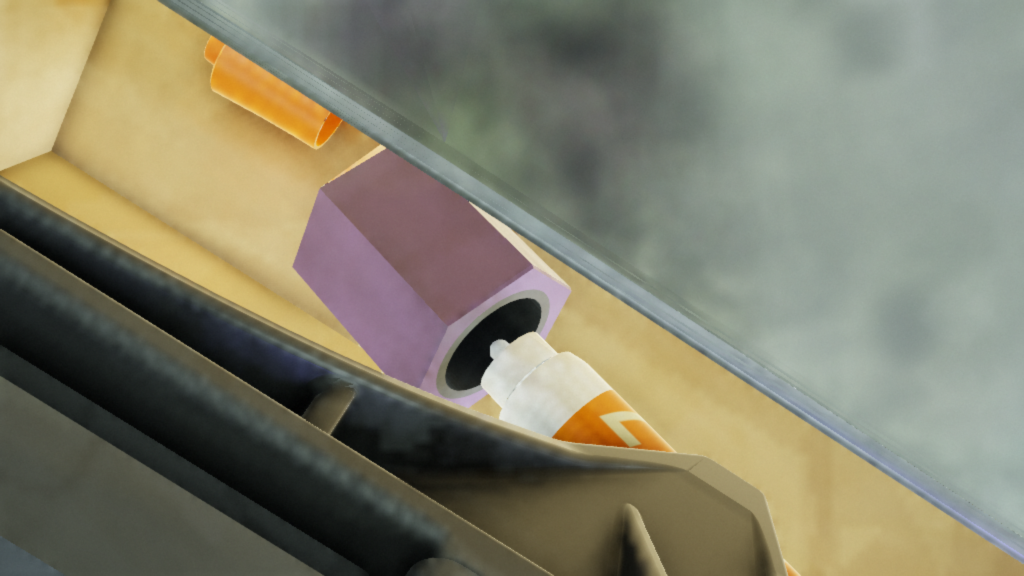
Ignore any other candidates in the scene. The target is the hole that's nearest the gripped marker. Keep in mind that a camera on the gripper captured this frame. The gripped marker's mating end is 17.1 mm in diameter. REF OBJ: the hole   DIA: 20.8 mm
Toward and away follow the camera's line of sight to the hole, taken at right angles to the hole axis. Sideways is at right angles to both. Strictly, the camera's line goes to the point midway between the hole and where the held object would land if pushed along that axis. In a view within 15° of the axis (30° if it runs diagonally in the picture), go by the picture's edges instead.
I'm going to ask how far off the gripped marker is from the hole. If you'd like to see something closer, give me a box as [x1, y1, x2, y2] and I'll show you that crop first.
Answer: [370, 210, 620, 460]
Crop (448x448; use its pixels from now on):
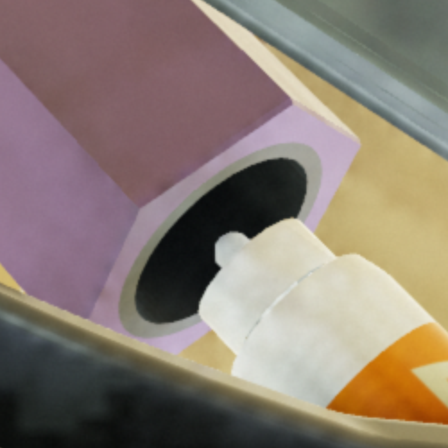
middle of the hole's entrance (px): (222, 242)
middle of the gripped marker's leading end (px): (221, 238)
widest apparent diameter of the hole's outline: 221 px
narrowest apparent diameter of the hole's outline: 92 px
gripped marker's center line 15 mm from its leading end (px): (332, 353)
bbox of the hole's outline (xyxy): [135, 158, 307, 323]
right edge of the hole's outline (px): (302, 166)
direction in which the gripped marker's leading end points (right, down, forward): [-0.67, -0.66, 0.34]
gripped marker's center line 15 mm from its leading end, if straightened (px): (327, 350)
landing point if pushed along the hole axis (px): (207, 224)
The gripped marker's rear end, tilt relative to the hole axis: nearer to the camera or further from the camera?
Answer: further
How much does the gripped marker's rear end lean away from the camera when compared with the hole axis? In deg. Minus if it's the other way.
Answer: 6
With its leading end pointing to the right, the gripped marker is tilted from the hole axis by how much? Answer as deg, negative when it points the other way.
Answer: -1
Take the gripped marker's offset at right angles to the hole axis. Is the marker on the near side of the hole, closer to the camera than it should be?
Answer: Yes
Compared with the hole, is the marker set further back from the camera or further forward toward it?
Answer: Further forward
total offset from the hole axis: 5.2 mm
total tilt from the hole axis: 6°
